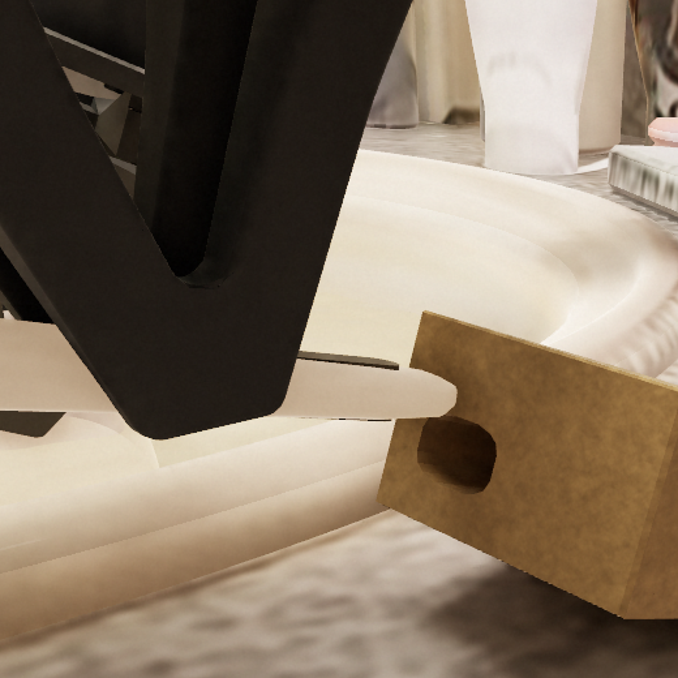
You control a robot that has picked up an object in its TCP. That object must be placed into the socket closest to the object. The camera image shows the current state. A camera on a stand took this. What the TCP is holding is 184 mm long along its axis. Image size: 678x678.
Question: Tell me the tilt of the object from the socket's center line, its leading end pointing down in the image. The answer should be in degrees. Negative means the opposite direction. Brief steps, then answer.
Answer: Leading end at x=447, y=394
30 mm back along its center line: x=214, y=379
If it were straight, that would be at x=230, y=347
The difference has a component of 34.1 px down in the image
At about 9.5 px/mm, that's 34.1 / 9.5 = 3.6 mm
Its rear end leans asin(3.6 / 30) = 7° that way, so its leading end points up in the image
Answer: -7

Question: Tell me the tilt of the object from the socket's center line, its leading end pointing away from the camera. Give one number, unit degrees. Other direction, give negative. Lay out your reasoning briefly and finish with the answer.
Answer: Leading end at x=447, y=394
30 mm back along its center line: x=214, y=379
If it were straight, that would be at x=230, y=347
The difference has a component of 14.6 px farther from the camera
At about 5.42 px/mm, that's 14.6 / 5.42 = 2.7 mm
Its rear end leans asin(2.7 / 30) = 5° that way, so its leading end points closer to the camera
Answer: -5

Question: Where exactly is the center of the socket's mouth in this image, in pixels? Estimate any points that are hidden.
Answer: x=455, y=453

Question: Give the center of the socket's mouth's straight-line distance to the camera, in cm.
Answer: 14.7 cm

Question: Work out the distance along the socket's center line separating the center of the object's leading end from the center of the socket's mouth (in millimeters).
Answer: 2.5

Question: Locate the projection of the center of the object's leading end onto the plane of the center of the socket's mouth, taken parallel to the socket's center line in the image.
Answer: x=461, y=397

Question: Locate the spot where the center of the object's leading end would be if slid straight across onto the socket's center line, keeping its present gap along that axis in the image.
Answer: x=441, y=451
